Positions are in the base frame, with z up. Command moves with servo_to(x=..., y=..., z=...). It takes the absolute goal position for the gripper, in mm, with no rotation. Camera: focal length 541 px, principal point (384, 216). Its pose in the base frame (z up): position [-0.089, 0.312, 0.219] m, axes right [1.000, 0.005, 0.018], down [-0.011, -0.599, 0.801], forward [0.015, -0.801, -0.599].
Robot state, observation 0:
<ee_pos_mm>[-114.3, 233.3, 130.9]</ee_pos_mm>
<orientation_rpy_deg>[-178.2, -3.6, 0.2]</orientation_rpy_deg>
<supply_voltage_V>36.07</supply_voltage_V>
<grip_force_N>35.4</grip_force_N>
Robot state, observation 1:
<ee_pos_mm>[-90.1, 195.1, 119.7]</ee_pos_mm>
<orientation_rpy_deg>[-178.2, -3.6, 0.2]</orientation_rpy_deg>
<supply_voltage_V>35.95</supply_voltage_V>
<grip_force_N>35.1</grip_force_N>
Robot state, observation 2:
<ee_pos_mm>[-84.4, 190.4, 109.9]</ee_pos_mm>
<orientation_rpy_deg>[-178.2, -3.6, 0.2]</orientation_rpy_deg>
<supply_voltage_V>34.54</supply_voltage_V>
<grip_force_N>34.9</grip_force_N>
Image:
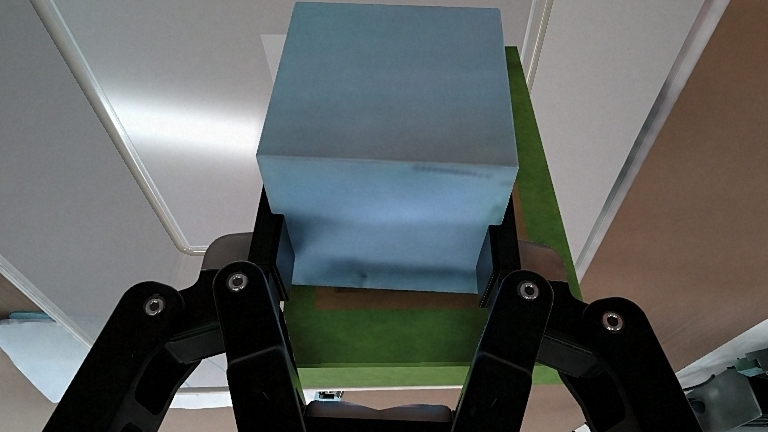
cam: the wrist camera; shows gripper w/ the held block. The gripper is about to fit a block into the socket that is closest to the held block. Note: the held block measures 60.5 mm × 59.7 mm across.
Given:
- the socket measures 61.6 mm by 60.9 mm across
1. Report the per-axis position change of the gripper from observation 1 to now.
[5.7, -4.7, -9.8]

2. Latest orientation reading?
[-178.2, -3.6, 0.2]
